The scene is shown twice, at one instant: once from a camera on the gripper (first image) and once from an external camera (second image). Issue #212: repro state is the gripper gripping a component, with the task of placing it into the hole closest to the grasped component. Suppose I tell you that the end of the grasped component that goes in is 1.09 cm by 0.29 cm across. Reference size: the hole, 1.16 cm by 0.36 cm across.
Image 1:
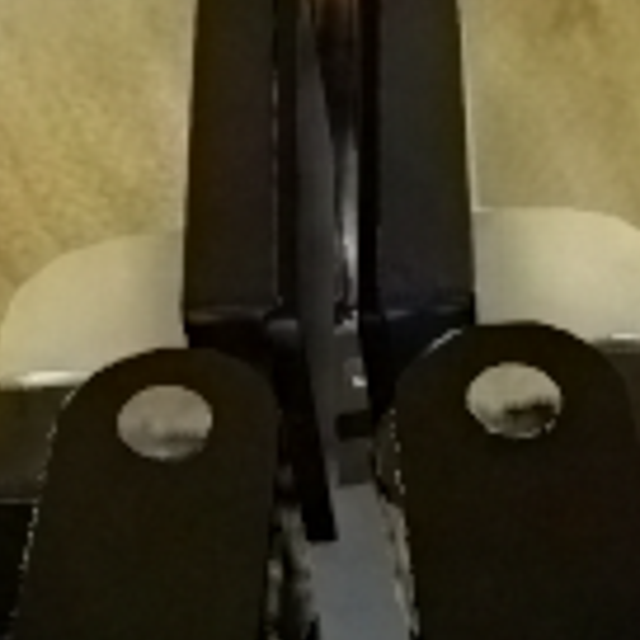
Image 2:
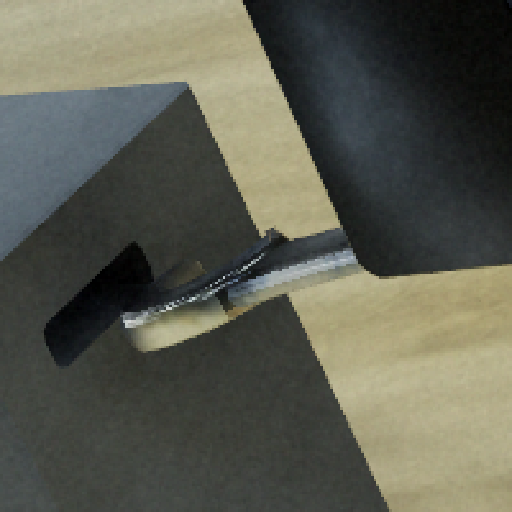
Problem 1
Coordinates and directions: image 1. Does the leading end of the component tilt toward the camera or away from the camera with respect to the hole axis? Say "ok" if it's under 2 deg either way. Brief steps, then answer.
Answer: If it were straight, the component would be seen about 45° from end-on
It's seen about 34° from end-on
Its rear end leans 45 - 34 = 11° toward the camera, so its leading end points away from the camera
Final answer: Away
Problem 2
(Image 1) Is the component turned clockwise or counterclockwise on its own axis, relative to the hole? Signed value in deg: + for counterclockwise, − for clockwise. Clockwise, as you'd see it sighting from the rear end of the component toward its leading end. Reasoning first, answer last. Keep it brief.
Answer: Across its leading end, its midline runs from (345, 384) to (433, 376)
Matched to the hole, that would run from (345, 386) to (432, 373)
So it's rolled about 3° clockwise
Final answer: -3
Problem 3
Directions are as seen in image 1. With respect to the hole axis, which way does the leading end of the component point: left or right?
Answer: Left
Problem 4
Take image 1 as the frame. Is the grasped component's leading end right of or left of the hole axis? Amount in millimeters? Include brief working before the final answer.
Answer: Leading end at (389, 380), hole at (395, 418)
Gap along the axis ≈ 5.0 mm
Pushed straight in, it lands at (396, 417)
Its miss has a component of 1.1 px right
Scale that way ≈ 10.62 px/mm
Offset = 1.1 / 10.62 = 0.1 mm
Final answer: Right, 0.1 mm
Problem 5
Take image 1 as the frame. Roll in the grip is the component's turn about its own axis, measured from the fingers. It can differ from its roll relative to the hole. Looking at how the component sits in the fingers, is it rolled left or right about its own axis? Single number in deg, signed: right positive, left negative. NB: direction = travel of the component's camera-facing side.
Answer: +1
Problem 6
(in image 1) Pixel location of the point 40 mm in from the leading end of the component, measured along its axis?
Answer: (348, 83)
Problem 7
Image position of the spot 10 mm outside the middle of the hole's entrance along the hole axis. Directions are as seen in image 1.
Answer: (380, 343)
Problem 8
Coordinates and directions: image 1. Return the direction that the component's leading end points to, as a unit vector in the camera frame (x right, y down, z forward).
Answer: [0.07, 0.71, 0.70]
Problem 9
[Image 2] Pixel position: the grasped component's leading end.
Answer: (150, 305)
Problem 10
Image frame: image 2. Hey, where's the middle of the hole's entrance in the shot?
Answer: (98, 305)
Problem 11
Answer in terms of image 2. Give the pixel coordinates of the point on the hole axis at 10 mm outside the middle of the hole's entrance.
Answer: (202, 301)
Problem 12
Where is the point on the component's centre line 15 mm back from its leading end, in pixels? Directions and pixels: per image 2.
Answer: (285, 268)
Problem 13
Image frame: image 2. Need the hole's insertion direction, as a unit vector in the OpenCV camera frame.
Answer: [-0.72, -0.01, 0.70]
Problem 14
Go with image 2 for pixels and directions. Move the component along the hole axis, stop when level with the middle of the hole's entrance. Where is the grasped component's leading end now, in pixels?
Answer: (98, 307)
